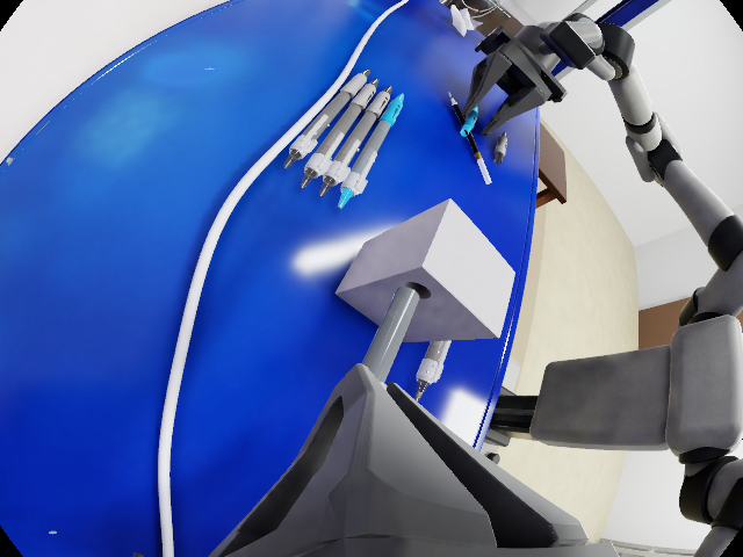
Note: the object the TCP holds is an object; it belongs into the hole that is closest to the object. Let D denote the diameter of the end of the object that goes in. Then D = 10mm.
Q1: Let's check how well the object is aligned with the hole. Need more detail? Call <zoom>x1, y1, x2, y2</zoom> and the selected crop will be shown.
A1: <zoom>340, 250, 480, 390</zoom>
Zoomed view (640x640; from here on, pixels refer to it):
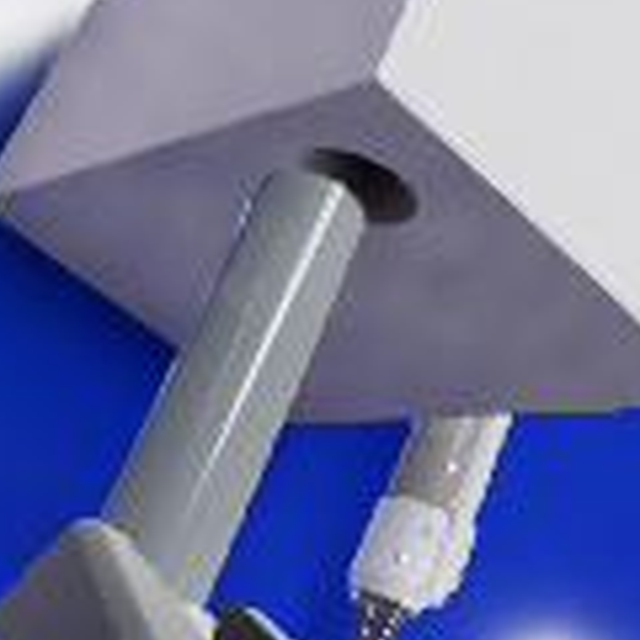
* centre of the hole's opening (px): (355, 188)
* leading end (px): (311, 202)
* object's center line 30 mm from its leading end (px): (178, 504)
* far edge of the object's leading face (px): (301, 228)
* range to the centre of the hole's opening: 12.6 cm
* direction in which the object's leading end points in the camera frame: [0.40, -0.77, 0.50]
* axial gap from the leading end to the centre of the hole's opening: 0.0034 m
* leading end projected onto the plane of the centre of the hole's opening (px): (325, 171)
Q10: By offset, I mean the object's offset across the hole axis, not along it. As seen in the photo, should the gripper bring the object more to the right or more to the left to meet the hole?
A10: It should bring it more to the right.
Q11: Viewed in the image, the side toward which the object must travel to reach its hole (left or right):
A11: Right
